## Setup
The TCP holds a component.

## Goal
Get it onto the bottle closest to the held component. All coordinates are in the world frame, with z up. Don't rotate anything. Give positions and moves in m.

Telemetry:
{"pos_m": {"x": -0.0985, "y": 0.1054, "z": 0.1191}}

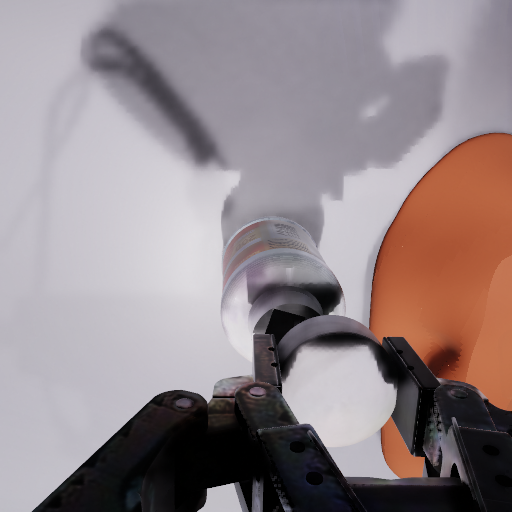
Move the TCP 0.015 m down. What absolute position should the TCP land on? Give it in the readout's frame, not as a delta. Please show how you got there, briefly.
Now at {"x": -0.0985, "y": 0.1054, "z": 0.1191}
Move by {"x": 0.0000, "y": 0.0000, "z": -0.0150}
x: -0.0985 + 0.0000 = -0.0985
y: 0.1054 + 0.0000 = 0.1054
z: 0.1191 - 0.0150 = 0.1041
So: {"x": -0.0985, "y": 0.1054, "z": 0.1041}
